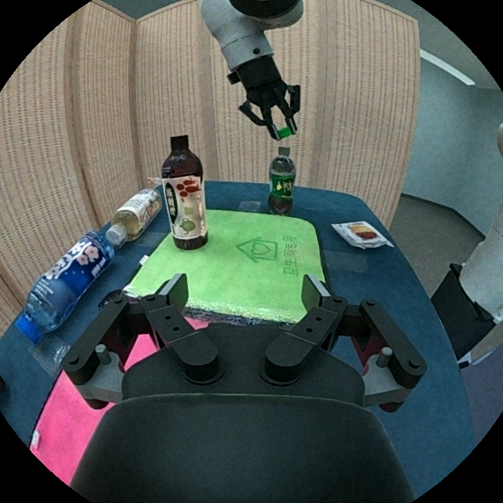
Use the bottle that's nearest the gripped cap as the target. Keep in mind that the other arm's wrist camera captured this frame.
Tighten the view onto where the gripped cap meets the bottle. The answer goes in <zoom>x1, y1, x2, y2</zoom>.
<zoom>220, 70, 320, 170</zoom>
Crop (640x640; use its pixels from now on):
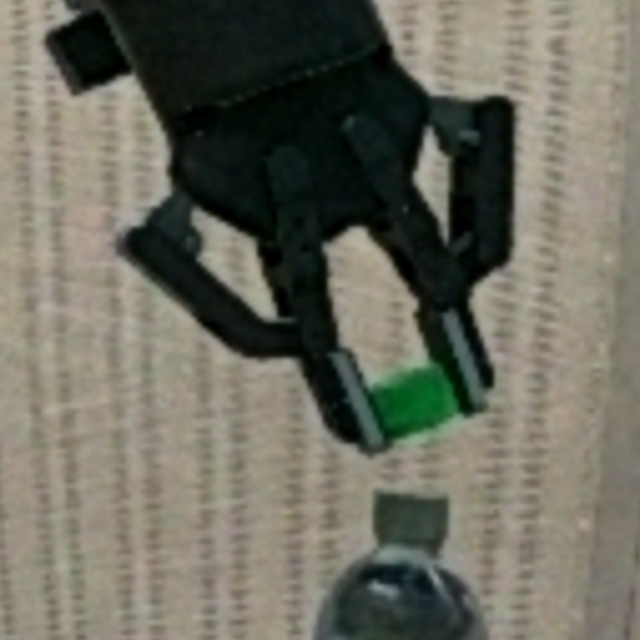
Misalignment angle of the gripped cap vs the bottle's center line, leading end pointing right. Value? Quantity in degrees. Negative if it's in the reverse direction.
26
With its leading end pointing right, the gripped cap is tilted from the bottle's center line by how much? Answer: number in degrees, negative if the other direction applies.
26
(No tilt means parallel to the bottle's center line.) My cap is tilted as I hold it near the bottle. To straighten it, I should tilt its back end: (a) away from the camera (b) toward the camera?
a
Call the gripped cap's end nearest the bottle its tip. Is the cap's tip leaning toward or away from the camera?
It's leaning away from the camera.
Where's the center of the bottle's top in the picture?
[412, 491]
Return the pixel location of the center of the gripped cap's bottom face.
[418, 426]
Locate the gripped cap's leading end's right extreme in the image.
[461, 411]
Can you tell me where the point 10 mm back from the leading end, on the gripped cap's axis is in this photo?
[406, 399]
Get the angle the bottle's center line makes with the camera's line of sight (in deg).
84
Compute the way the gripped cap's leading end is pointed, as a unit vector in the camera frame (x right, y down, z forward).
[0.42, 0.71, 0.56]
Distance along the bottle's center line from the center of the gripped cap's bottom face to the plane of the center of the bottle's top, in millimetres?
23.0 mm
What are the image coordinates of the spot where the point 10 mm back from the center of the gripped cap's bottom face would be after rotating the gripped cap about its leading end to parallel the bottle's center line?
[419, 397]
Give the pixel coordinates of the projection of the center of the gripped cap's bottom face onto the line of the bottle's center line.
[416, 426]
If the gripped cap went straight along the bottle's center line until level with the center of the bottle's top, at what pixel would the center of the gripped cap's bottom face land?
[413, 491]
